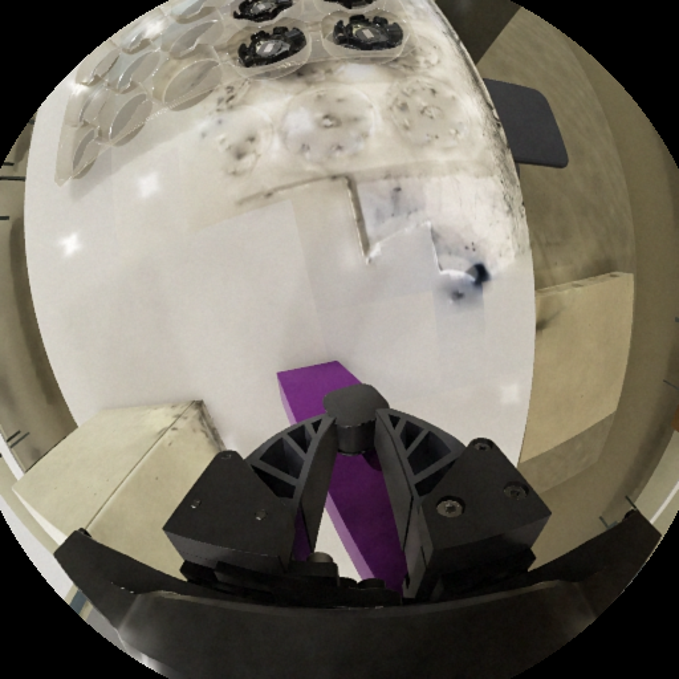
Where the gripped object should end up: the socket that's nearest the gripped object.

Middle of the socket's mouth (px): (386, 452)
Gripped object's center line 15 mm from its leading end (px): (355, 412)
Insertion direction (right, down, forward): [0.07, 0.95, 0.29]
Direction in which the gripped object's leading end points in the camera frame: [0.07, 0.90, 0.44]
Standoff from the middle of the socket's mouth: 27 mm
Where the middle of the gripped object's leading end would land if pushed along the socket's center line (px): (358, 470)
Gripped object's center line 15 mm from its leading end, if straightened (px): (355, 409)
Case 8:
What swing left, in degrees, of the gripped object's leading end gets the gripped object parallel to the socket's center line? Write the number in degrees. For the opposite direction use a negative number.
-1
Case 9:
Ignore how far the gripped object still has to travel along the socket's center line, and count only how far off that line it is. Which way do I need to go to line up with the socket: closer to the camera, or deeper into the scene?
Deeper into the scene.
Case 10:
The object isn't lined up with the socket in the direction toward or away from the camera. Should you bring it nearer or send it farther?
Farther
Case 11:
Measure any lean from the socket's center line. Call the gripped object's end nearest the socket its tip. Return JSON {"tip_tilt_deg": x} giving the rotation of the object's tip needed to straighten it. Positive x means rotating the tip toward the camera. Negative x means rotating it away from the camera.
{"tip_tilt_deg": 9}
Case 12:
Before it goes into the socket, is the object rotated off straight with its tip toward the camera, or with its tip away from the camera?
It's rotated with its tip away from the camera.
